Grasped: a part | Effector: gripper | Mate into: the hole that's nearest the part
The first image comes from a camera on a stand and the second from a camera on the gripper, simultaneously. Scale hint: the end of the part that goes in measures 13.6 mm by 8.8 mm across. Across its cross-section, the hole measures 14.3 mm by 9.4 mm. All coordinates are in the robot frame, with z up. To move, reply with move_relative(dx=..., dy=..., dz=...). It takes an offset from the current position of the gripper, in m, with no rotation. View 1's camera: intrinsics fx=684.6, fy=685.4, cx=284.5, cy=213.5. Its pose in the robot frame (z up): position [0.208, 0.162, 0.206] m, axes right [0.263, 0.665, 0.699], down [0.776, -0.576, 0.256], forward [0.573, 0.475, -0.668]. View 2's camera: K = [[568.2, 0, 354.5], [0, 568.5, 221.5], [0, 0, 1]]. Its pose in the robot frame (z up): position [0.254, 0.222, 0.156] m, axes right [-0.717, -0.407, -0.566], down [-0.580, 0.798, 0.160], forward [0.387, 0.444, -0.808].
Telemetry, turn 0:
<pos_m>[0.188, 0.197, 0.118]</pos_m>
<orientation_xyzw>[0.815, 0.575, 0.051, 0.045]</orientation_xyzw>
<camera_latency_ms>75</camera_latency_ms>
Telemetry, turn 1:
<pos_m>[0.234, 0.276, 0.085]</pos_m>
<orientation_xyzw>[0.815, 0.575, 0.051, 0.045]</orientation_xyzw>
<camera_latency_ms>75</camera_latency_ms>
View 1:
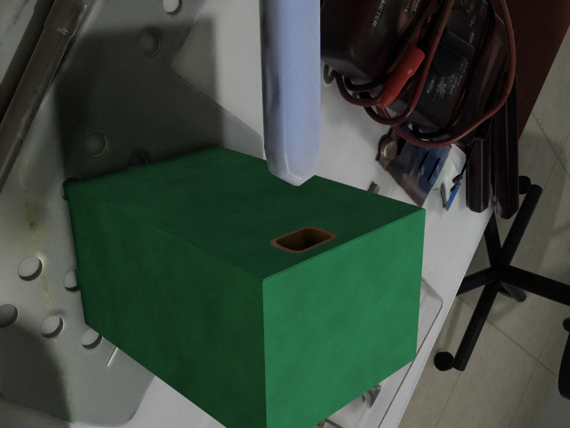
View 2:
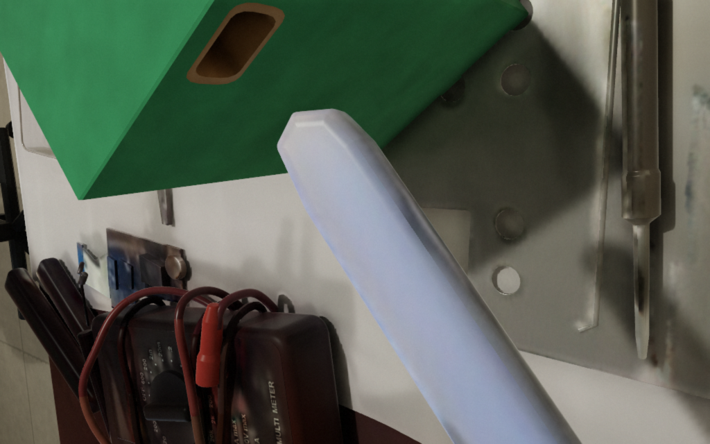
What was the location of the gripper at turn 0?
[0.188, 0.197, 0.118]

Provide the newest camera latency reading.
75 ms

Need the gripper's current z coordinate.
0.085 m
